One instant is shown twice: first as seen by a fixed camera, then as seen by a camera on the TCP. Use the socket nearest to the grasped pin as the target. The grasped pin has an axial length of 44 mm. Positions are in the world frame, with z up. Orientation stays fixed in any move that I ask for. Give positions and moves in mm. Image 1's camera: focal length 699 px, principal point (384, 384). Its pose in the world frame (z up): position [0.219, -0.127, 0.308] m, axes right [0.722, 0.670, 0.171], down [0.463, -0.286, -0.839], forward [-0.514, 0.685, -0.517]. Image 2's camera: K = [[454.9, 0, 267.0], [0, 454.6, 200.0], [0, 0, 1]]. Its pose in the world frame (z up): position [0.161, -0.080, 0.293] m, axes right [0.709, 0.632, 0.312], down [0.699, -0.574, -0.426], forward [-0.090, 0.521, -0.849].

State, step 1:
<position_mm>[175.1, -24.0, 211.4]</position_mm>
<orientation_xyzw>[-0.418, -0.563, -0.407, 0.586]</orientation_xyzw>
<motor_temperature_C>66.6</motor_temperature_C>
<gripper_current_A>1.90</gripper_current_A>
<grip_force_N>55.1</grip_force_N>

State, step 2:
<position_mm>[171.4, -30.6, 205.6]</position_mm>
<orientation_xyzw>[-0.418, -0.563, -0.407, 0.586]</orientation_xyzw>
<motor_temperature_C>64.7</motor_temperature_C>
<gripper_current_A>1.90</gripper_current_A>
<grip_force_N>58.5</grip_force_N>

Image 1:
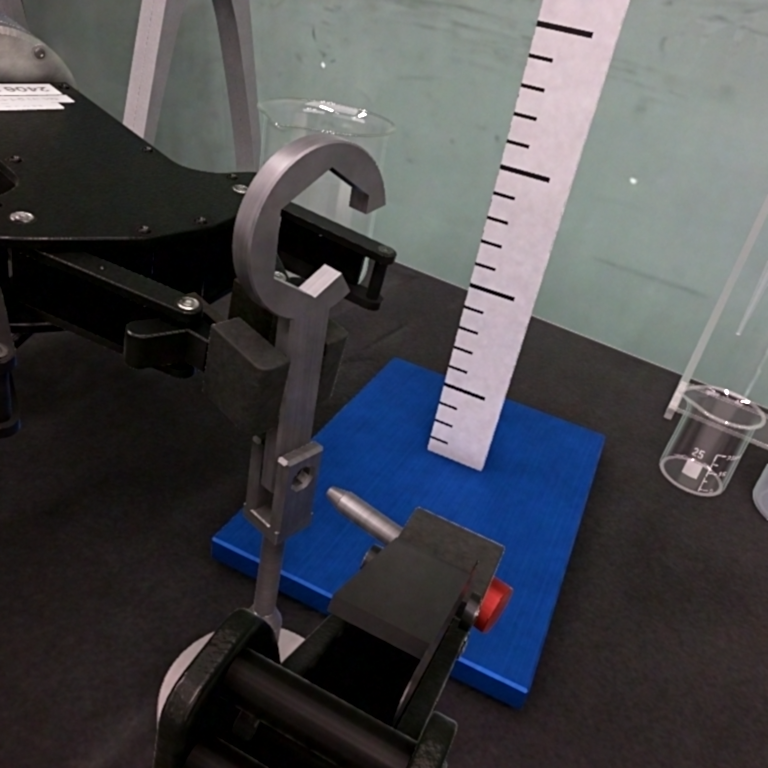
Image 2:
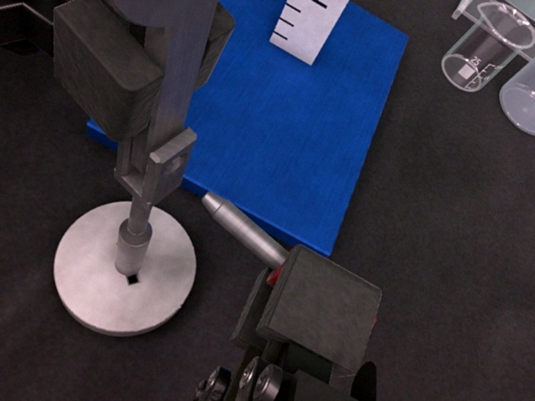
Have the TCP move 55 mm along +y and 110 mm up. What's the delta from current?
[0.0, 55.0, 110.0]
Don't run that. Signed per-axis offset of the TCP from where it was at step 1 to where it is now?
[-3.7, -6.6, -5.8]
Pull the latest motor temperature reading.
64.7 C
